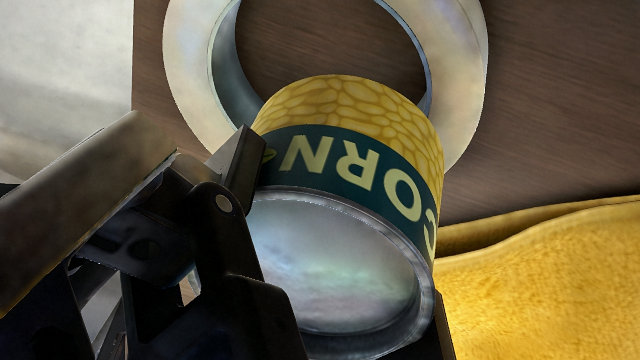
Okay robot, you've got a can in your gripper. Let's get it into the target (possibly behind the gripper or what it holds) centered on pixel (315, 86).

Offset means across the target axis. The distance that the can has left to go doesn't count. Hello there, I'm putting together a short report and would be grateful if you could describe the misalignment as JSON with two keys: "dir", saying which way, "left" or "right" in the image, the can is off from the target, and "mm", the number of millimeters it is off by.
{"dir": "right", "mm": 18}

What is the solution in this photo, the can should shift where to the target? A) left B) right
A

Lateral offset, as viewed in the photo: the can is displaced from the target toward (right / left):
Right

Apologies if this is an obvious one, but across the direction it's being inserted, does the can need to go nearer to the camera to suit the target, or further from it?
nearer
